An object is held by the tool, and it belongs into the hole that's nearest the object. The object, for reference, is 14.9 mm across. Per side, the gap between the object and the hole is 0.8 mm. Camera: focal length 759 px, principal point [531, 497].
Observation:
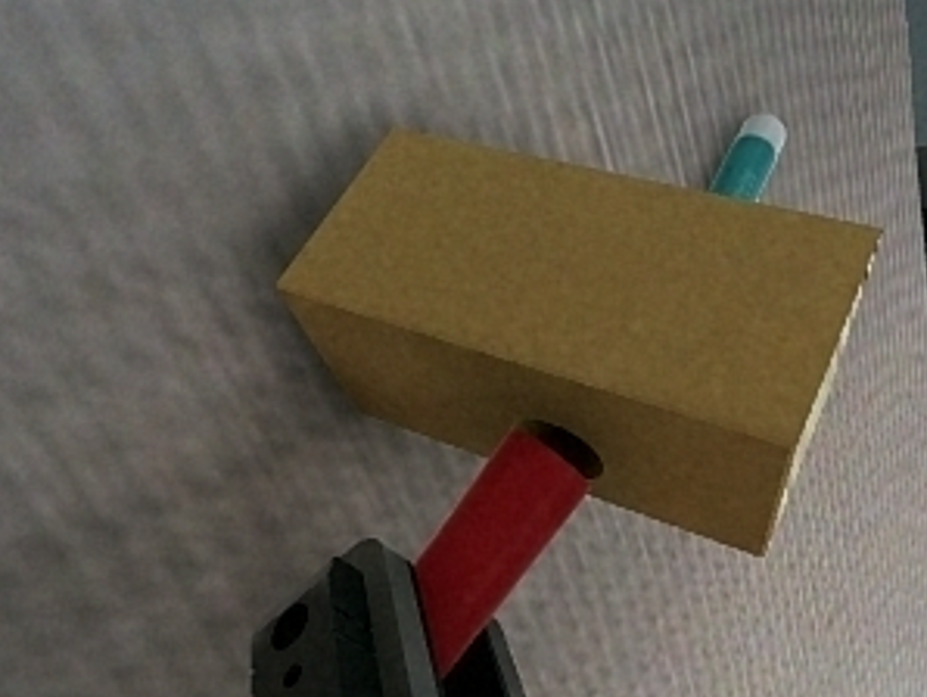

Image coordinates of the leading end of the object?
[550, 459]

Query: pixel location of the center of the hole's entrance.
[556, 450]

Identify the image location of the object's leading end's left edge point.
[510, 429]

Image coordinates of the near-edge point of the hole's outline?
[567, 430]

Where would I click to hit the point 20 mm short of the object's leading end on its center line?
[470, 566]

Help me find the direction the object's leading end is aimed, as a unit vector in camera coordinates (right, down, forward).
[0.59, -0.80, 0.11]

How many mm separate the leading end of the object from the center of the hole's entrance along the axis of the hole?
5.1 mm

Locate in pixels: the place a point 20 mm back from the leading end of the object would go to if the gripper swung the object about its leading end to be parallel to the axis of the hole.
[490, 573]

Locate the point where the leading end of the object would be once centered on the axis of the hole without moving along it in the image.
[543, 476]

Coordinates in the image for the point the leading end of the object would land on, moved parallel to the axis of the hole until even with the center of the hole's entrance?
[564, 432]

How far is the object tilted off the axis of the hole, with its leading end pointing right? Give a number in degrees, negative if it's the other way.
9

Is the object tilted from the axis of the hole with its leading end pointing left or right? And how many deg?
9° right

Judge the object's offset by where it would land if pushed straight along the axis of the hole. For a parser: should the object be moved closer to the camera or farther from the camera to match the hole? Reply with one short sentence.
It should be moved farther from the camera.

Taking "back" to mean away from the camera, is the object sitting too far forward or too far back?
too far forward

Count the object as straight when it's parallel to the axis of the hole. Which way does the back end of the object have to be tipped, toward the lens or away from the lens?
Toward the lens

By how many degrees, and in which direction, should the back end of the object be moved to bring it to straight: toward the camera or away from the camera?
14°, toward the camera
